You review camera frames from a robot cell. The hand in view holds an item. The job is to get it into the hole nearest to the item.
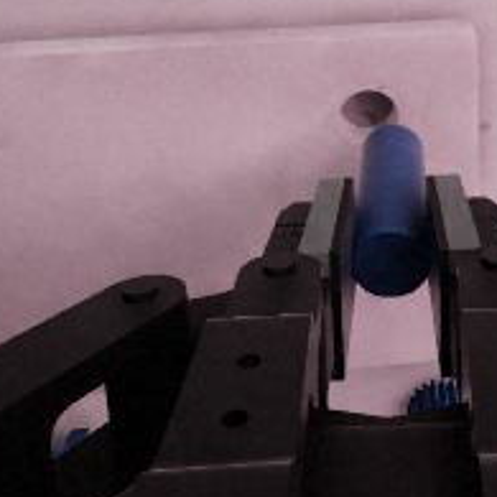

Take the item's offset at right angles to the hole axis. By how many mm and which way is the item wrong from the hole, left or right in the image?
5 mm right
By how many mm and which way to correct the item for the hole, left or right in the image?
5 mm left
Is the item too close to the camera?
No.
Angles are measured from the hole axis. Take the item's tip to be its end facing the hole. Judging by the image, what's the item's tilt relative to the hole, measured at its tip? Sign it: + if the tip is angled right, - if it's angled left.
5°
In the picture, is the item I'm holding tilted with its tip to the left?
No
